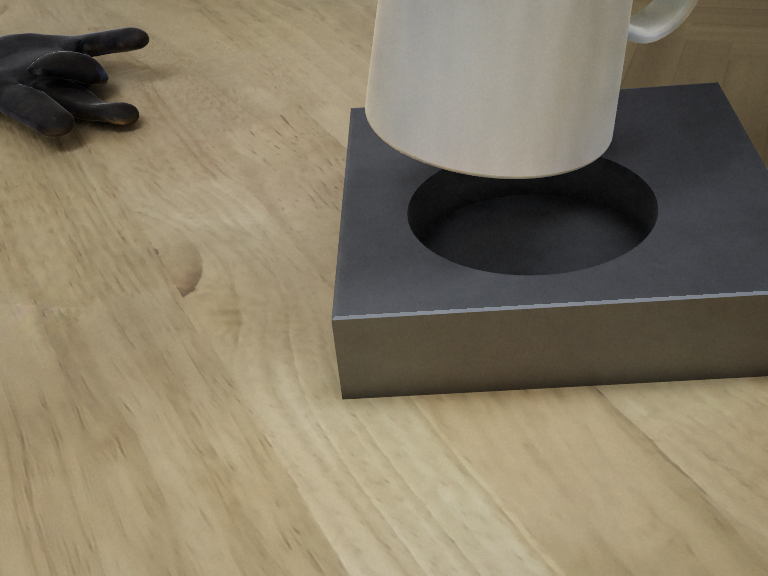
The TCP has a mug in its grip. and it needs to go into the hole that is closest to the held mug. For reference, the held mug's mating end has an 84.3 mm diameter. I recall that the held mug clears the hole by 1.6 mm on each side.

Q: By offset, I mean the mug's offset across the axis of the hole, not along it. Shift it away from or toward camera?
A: Toward
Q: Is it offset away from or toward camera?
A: Away
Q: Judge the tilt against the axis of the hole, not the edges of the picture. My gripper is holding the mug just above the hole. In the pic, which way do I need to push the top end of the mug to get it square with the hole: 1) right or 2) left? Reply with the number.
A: 2
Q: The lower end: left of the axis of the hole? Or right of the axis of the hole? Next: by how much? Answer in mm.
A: left, 14 mm
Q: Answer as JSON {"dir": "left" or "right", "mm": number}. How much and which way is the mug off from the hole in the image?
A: {"dir": "left", "mm": 14}
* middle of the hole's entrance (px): [530, 206]
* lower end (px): [488, 119]
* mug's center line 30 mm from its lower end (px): [499, 36]
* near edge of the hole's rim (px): [534, 275]
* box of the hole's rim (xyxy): [407, 148, 658, 274]
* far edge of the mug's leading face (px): [488, 68]
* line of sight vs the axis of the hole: 59.3 deg
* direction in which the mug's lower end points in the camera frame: [-0.07, 0.81, 0.58]
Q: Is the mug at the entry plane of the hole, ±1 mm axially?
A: no
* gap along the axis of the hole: 32 mm
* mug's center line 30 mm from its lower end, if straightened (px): [485, 36]
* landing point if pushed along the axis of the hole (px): [490, 201]
